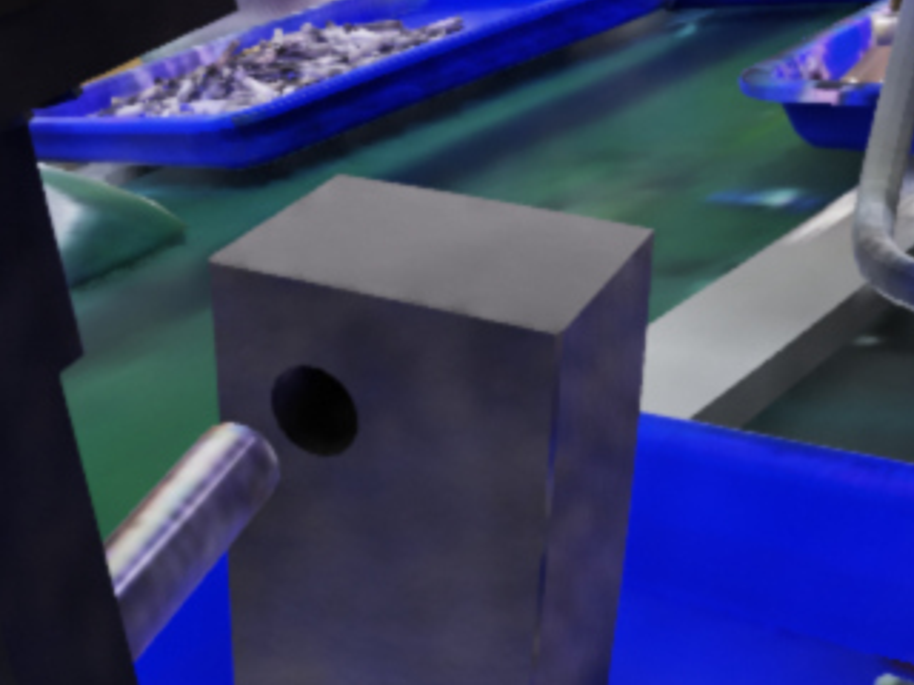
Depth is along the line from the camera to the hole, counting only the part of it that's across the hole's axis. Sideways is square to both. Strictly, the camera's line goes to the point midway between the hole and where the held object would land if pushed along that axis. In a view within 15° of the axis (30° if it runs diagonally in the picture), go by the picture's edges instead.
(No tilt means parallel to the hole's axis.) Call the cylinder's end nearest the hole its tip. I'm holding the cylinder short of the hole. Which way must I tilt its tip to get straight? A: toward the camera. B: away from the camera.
A
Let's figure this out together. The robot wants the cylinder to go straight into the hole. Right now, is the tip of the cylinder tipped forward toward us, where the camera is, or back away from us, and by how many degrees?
Back away from us, 4.5 degrees.
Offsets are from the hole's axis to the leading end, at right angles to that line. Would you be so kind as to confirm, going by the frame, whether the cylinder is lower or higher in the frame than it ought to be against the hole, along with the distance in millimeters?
Higher, 1.3 mm
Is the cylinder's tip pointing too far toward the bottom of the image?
No
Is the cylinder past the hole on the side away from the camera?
Yes
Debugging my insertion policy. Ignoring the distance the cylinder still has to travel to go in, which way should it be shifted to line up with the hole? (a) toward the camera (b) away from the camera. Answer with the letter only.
a
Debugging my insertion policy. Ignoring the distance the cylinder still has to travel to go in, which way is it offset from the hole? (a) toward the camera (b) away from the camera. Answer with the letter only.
b
